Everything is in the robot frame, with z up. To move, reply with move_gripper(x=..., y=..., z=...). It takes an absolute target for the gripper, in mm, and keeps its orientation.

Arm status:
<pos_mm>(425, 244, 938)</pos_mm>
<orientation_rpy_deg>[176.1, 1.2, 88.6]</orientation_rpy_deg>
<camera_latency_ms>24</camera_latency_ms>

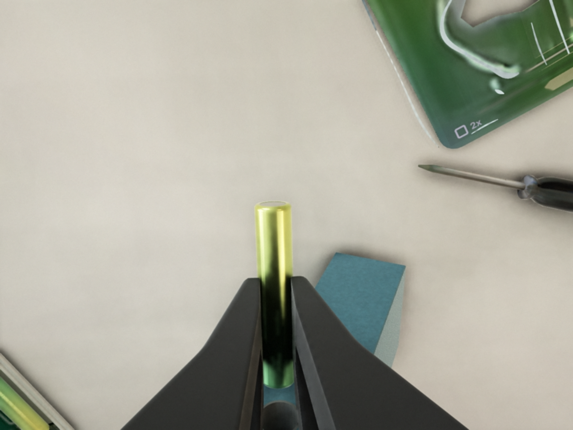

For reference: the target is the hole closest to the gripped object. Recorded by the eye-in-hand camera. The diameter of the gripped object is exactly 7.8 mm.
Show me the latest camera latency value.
24 ms
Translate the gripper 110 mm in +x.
move_gripper(x=535, y=244, z=938)
